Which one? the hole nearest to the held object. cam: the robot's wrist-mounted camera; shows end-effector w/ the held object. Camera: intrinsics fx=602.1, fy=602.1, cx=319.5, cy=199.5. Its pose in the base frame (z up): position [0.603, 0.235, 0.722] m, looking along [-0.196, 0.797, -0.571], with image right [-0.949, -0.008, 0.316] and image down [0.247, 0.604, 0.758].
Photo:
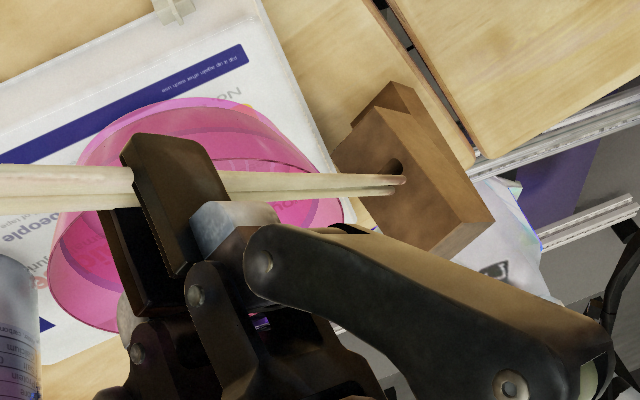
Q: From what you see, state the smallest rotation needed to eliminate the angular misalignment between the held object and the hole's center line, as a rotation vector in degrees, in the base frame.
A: [2, 3, 1]
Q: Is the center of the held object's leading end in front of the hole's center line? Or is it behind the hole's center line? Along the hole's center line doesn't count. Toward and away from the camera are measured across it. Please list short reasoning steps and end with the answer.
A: Leading end at (397, 185), hole at (388, 173)
Gap along the axis ≈ 6.9 mm
Pushed straight in, it lands at (406, 185)
Its miss has a component of 18.0 px toward the viewer
Scale that way ≈ 2.02 px/mm
Offset = 18.0 / 2.02 = 8.9 mm
=> in front
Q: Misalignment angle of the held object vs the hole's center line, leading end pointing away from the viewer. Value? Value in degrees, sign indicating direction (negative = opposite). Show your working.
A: If it were straight, the held object would be seen about 31° from end-on
It's seen about 28° from end-on
Its tail end leans 31 - 28 = 3° toward the viewer, so its leading end points away from the viewer
=> 3
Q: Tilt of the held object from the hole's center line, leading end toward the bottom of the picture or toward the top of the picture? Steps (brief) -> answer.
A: Leading end at (397, 185)
50 mm back along its center line: (330, 185)
If it were straight, that would be at (325, 181)
The difference has a component of 4.1 px toward the bottom of the picture
At about 2.86 px/mm, that's 4.1 / 2.86 = 1.4 mm
Its tail end leans asin(1.4 / 50) = 2° that way, so its leading end points toward the top of the picture
=> up
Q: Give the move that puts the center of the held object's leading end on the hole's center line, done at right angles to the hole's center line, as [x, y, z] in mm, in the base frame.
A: [4.1, 1.1, -9.1]
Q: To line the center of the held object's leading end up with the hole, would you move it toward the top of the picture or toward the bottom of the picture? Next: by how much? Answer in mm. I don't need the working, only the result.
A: 4.5 mm up
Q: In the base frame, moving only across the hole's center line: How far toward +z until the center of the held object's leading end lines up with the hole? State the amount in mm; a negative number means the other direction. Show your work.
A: Move toward the bottom of the picture ≈ -4.5 mm, along [0.30, 0.64, 0.71]
Move away from the viewer ≈ 9.0 mm, along [0.61, 0.45, -0.66]
z: -4.5 × 0.71 + 9.0 × -0.66 = -9.1 mm
=> -9.1
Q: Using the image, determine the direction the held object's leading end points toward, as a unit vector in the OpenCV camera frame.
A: [0.58, -0.02, 0.82]
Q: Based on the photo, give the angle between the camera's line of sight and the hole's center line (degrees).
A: 31
